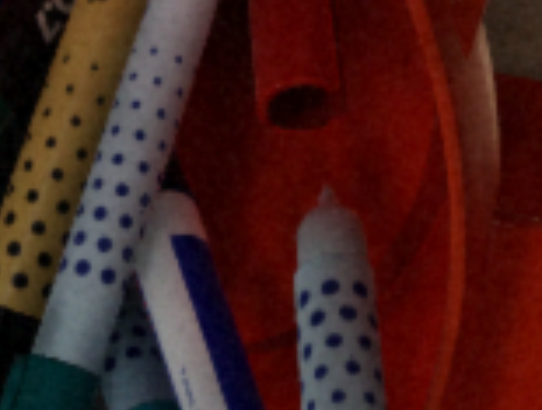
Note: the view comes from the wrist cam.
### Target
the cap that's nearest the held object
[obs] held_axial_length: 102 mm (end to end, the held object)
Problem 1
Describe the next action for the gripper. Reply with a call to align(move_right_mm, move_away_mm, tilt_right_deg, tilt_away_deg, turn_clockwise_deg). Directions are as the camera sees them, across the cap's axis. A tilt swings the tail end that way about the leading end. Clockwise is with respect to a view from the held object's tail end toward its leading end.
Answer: align(-2.4, 2.5, 1, 4, 0)
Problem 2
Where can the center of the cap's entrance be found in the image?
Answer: (301, 108)
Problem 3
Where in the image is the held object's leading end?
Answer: (327, 185)
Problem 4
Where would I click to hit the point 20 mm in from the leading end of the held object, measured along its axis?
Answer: (336, 309)
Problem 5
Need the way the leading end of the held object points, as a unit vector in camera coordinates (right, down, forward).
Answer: [0.02, -0.88, 0.48]
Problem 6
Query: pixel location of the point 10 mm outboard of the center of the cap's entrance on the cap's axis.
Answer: (306, 167)
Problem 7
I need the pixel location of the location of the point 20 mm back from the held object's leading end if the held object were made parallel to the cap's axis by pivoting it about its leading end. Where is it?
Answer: (340, 314)
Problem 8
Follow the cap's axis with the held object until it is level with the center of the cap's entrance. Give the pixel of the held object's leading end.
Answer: (317, 93)
